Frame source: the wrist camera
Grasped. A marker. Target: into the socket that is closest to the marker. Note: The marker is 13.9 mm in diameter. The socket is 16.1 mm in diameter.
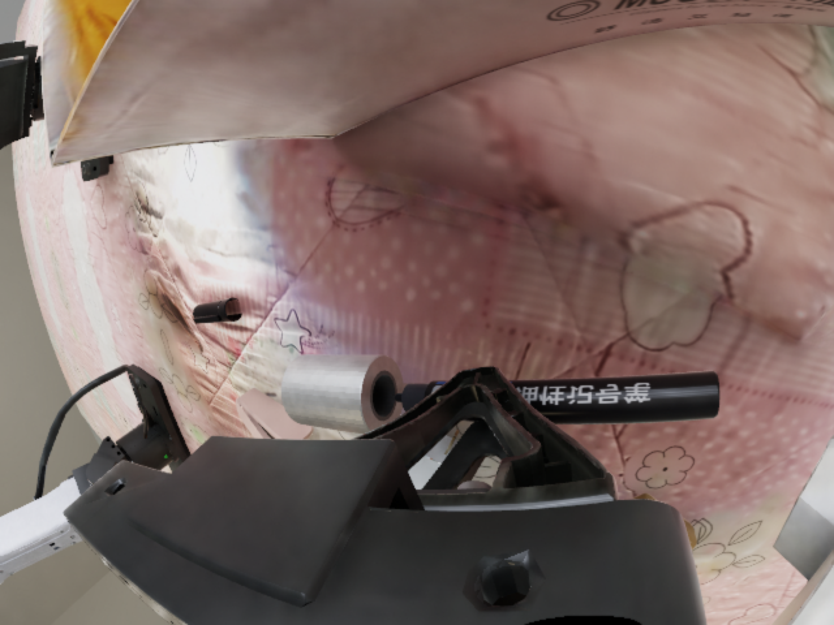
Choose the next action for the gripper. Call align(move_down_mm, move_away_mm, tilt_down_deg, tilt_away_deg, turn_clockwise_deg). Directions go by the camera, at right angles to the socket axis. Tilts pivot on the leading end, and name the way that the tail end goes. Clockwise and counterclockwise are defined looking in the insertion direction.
align(-0.4, -4.5, 0, 9, 0)
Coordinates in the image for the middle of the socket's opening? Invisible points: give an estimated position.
[384, 395]
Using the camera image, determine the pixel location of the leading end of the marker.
[395, 397]
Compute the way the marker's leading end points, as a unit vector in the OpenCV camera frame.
[-0.81, 0.10, 0.58]
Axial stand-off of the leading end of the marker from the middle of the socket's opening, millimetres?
2.2 mm
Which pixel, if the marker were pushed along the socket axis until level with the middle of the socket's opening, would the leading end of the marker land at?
[390, 397]
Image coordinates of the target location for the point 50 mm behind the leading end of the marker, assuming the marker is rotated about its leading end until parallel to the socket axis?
[526, 401]
